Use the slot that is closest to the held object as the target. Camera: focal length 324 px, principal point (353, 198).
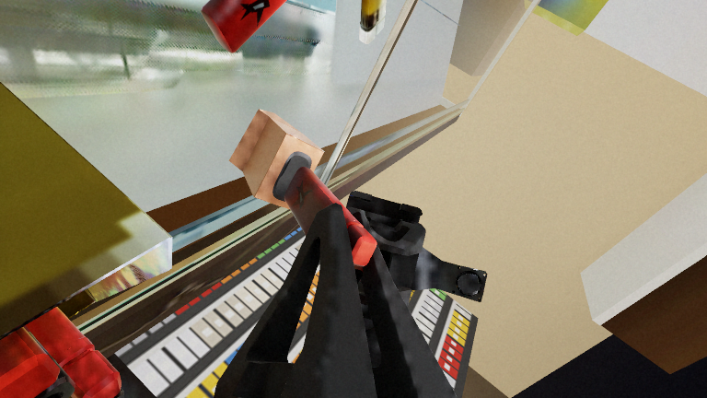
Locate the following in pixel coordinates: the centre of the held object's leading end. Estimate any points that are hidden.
(297, 184)
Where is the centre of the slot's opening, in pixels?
(292, 177)
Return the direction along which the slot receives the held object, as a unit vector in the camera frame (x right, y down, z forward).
[-0.43, -0.41, 0.80]
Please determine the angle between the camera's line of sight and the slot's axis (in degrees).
26
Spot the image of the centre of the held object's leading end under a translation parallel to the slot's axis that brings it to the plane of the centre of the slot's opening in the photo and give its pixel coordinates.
(296, 183)
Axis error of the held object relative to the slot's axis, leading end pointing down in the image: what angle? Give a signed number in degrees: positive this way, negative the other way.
0
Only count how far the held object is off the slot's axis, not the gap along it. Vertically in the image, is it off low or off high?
Low
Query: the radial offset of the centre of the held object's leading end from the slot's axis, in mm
4.6
